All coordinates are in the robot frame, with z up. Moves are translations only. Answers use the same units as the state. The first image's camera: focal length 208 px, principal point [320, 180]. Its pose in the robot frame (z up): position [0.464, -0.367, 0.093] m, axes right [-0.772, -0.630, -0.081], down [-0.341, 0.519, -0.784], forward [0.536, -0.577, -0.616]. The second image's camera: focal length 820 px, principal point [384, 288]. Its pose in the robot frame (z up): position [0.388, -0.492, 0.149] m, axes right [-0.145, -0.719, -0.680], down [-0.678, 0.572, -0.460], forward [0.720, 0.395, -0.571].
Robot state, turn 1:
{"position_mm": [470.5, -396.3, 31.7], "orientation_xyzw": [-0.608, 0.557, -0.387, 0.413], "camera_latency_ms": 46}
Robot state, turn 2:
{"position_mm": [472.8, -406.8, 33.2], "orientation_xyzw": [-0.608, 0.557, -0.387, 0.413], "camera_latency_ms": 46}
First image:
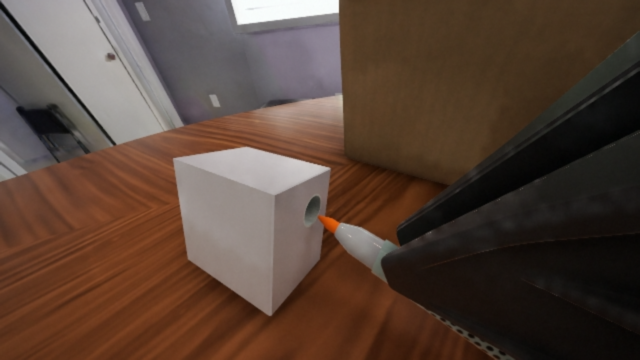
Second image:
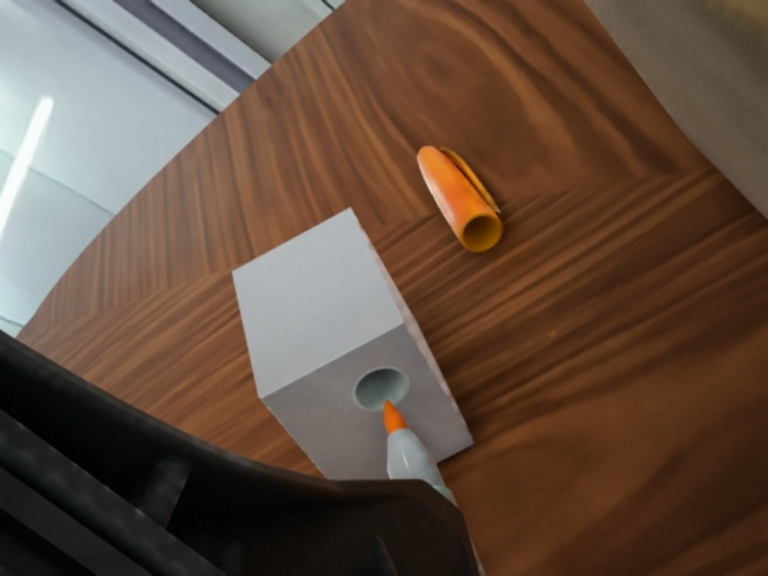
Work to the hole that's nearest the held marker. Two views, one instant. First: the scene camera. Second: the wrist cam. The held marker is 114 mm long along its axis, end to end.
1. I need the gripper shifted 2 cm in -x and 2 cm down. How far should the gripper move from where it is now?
[-20.0, 0.0, -20.0]
